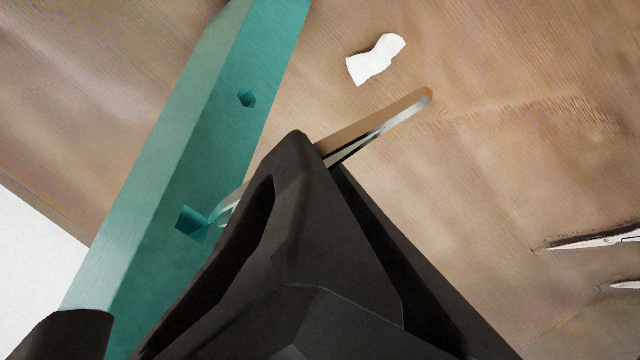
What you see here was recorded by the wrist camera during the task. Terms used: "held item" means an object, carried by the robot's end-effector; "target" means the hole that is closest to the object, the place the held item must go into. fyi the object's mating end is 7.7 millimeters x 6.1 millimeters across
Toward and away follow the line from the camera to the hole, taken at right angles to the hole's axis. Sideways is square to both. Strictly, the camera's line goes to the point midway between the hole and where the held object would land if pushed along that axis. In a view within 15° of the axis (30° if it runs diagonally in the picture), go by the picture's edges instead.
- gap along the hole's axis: 10.1 mm
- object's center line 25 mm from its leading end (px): (265, 190)
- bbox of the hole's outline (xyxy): [174, 204, 211, 245]
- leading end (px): (215, 220)
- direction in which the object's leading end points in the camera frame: [-0.63, 0.35, 0.69]
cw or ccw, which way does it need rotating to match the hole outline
cw
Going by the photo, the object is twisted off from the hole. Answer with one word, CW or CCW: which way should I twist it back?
CW
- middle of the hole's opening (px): (193, 224)
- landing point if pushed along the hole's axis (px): (196, 230)
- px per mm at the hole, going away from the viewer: 2.7
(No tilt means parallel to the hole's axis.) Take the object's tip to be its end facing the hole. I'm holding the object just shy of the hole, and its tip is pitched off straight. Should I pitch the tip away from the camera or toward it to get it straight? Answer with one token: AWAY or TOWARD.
TOWARD
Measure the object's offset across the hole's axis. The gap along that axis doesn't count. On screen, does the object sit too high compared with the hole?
No
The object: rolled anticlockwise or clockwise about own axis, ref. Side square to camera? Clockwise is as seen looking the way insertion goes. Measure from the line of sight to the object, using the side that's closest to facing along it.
anticlockwise
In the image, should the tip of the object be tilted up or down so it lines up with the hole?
up
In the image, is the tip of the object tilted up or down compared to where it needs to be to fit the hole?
down
